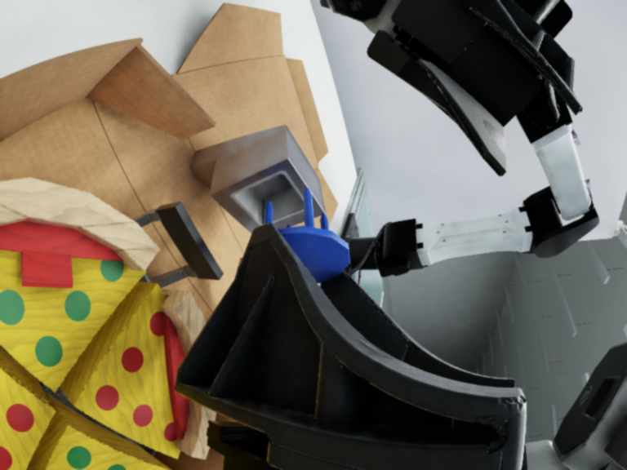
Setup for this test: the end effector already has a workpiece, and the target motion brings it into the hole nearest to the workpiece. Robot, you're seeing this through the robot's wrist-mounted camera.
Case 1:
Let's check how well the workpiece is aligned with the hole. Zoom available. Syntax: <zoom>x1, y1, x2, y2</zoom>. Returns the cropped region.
<zoom>180, 80, 410, 310</zoom>
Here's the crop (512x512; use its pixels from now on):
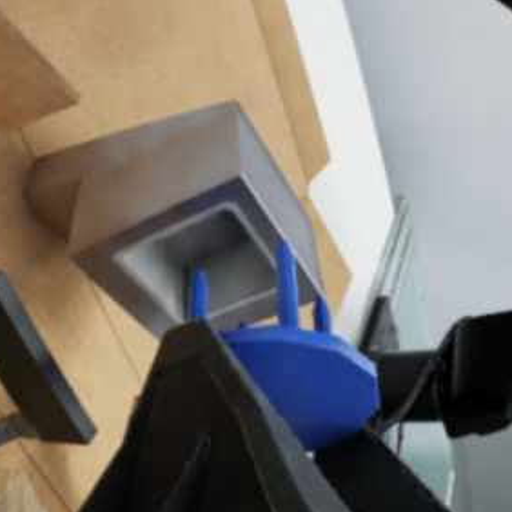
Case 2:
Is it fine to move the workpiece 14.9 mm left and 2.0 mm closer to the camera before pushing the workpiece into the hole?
No. Swing the workpiece's back end 3° right, pivoting on its leading end. Then make that move, and guide it straight in.
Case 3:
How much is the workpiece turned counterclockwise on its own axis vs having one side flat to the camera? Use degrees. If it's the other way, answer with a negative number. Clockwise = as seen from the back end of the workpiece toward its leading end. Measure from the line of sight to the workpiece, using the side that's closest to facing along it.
25
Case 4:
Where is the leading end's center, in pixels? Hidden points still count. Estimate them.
[261, 285]
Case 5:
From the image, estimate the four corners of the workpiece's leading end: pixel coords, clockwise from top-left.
[192, 271], [286, 236], [325, 299], [240, 327]
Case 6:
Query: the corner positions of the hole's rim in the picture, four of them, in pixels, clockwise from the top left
[118, 257], [229, 206], [286, 283], [185, 323]
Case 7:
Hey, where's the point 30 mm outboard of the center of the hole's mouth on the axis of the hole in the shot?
[207, 362]
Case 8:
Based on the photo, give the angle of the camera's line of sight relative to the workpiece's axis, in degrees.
48°
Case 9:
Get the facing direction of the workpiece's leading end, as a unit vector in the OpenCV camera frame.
[-0.06, -0.81, 0.59]
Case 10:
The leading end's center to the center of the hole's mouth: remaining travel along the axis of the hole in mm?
5.0 mm
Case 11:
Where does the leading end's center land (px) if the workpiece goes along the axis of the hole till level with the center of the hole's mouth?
[259, 271]
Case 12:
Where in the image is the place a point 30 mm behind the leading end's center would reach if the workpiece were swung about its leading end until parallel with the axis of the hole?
[271, 379]
